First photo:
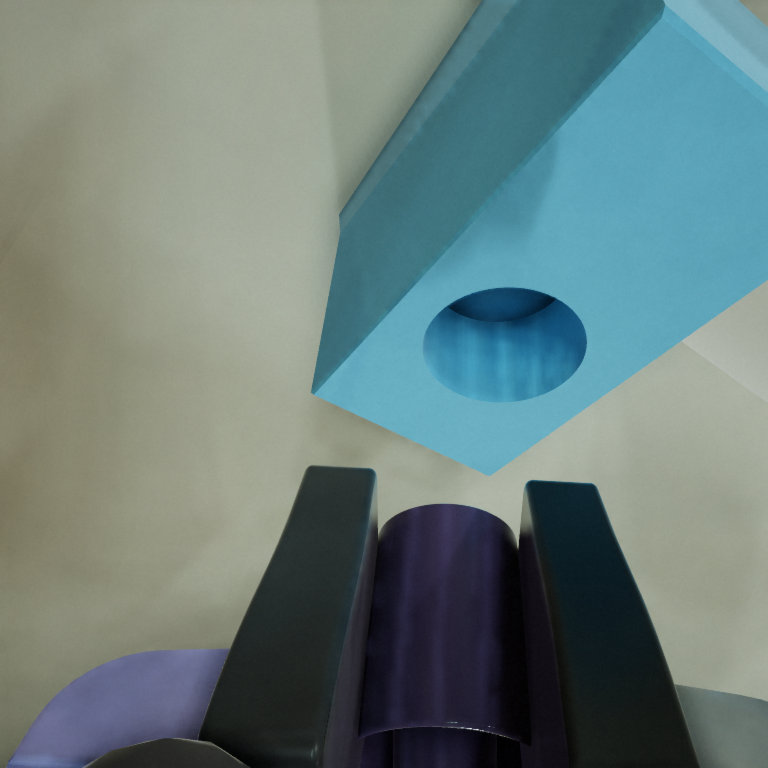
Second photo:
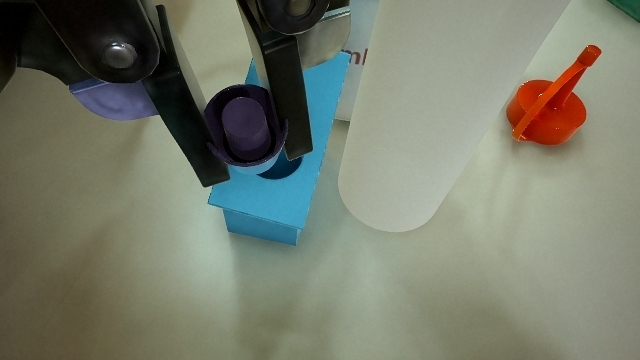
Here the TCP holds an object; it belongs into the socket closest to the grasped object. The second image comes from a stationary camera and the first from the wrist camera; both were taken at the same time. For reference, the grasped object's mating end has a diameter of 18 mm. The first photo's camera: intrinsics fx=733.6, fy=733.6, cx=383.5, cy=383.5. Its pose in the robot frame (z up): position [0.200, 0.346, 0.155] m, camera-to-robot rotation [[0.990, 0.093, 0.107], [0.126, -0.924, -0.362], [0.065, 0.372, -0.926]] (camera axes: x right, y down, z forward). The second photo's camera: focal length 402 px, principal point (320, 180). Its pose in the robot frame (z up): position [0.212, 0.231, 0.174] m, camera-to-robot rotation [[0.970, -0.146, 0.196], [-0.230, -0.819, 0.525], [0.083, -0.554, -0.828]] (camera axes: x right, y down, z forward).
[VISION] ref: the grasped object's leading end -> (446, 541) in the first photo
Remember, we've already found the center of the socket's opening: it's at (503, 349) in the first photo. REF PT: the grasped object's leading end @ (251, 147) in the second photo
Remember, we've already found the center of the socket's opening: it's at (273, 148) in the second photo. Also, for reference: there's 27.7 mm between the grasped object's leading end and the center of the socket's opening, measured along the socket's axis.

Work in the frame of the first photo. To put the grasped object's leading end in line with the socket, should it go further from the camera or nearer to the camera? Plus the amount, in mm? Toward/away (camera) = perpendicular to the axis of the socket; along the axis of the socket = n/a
2.3 mm nearer

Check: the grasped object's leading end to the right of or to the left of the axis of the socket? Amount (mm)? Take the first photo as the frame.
7.3 mm left

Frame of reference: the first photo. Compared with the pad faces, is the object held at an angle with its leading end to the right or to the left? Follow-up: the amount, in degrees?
1° left

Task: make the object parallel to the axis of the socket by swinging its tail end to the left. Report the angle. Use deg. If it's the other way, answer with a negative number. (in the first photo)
0

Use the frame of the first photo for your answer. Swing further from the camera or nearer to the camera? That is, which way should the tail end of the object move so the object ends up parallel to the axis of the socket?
further

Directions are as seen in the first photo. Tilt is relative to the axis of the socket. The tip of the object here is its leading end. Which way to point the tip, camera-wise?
Toward the camera.
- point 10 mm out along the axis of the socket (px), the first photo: (506, 406)
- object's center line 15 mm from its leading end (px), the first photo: (445, 674)
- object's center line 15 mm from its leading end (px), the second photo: (247, 133)
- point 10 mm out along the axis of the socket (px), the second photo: (273, 142)
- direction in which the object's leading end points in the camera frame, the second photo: [-0.10, 0.14, 0.98]
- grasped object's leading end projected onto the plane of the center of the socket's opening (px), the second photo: (256, 162)
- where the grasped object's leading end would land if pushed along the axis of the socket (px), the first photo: (449, 362)

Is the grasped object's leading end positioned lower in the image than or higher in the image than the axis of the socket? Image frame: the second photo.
lower
